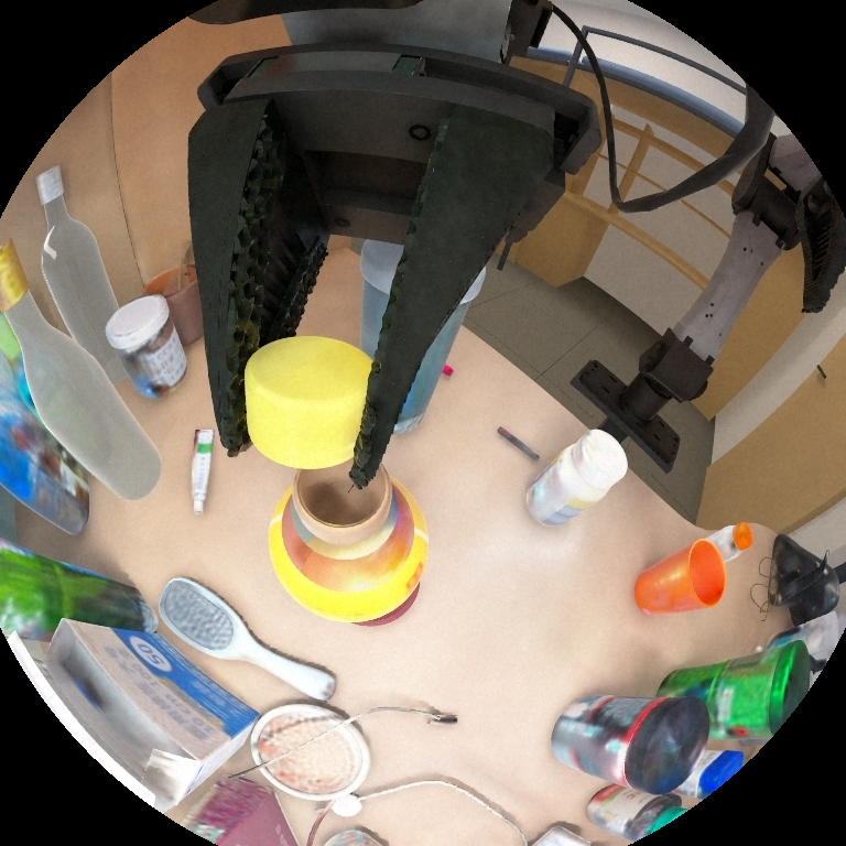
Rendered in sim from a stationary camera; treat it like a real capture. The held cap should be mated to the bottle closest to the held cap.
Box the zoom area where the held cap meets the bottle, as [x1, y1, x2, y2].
[160, 350, 460, 650]
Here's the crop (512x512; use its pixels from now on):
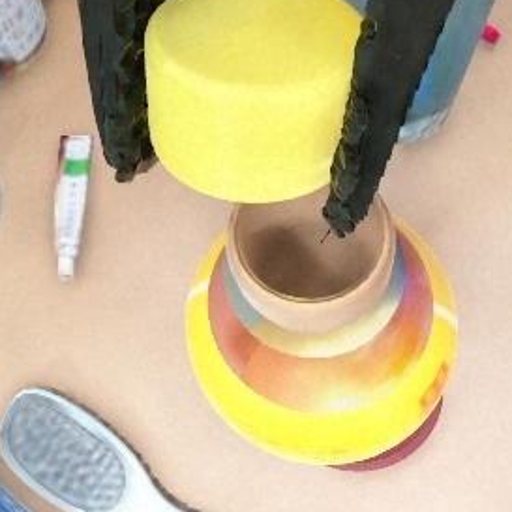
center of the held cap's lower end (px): (254, 124)
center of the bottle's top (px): (309, 228)
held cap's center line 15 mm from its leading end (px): (259, 34)
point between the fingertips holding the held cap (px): (237, 195)
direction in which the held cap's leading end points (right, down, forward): [-0.24, 0.76, 0.60]
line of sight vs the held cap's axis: 49.6 degrees
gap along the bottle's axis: 11 mm
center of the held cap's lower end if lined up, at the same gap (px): (305, 192)
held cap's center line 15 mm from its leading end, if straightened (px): (243, 53)
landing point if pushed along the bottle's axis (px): (262, 165)
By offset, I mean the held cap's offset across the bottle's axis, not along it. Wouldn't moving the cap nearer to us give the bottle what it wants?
Yes
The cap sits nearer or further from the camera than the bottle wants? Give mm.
Further, 12 mm.
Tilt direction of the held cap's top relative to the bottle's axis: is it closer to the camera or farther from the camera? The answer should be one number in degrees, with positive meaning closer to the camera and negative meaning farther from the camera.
-13.5
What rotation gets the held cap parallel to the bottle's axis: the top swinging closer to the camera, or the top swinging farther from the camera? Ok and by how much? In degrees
closer, 13.5 degrees
